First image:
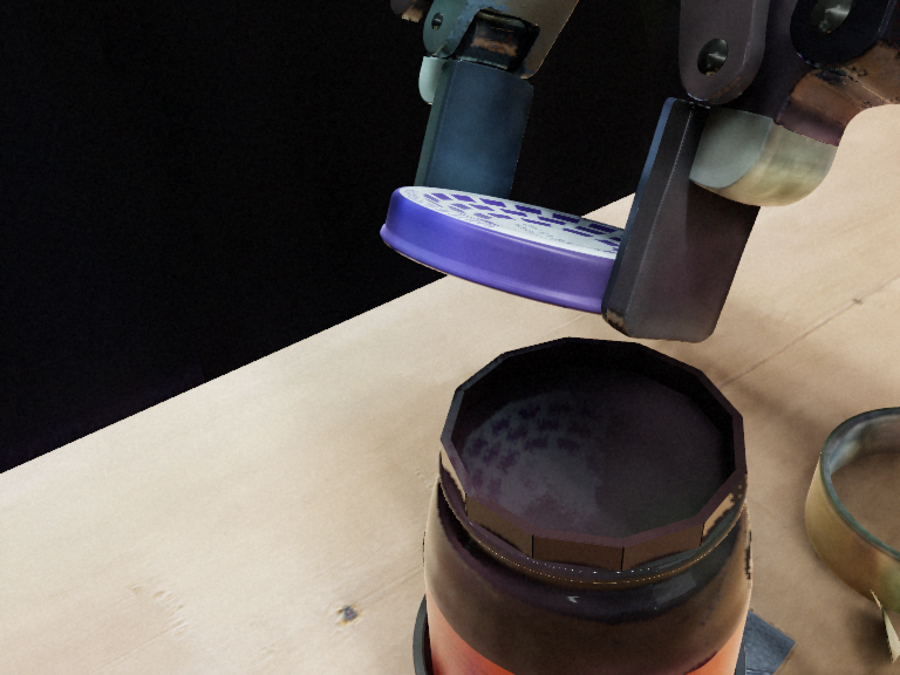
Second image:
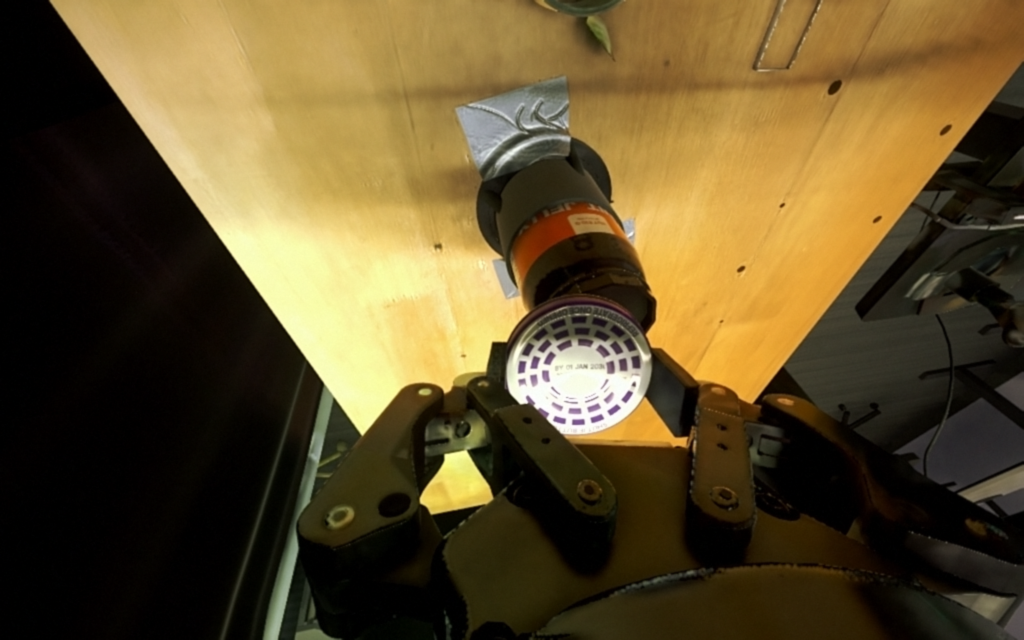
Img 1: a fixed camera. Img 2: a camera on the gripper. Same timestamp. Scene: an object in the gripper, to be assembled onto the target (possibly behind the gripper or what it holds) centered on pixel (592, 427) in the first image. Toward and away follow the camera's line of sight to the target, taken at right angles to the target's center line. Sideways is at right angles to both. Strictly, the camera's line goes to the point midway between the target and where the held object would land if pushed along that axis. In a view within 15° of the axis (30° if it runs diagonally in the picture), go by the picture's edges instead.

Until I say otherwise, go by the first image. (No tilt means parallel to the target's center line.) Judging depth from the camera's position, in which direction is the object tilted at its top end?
Away from the camera's position
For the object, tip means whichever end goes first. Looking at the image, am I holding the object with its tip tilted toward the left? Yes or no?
Yes
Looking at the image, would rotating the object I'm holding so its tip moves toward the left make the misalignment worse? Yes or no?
Yes
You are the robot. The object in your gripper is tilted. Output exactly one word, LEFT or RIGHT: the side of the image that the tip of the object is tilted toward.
LEFT
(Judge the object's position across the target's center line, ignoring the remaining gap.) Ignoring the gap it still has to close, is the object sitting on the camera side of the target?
No
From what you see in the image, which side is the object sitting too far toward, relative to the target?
The left
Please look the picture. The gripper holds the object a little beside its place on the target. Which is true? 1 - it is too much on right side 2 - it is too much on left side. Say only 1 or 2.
2
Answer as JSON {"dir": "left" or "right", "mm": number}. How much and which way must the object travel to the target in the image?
{"dir": "right", "mm": 11.0}
